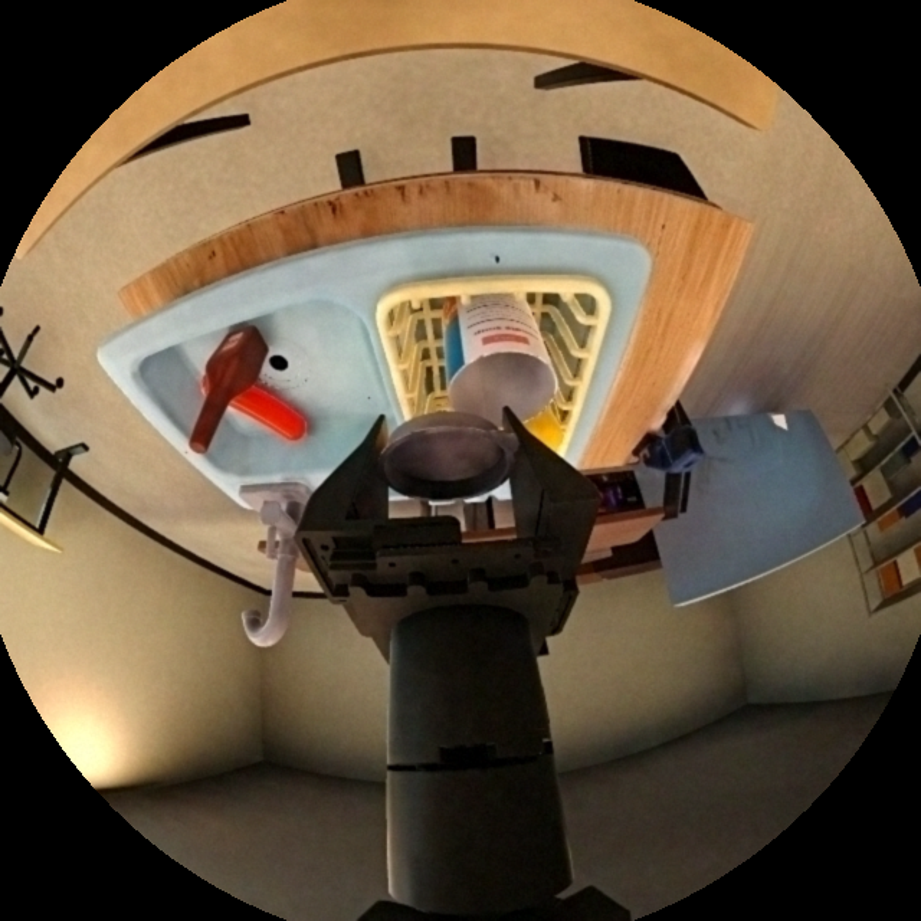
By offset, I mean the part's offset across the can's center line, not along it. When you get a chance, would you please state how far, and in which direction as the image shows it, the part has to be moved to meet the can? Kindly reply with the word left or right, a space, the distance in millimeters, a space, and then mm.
right 33 mm
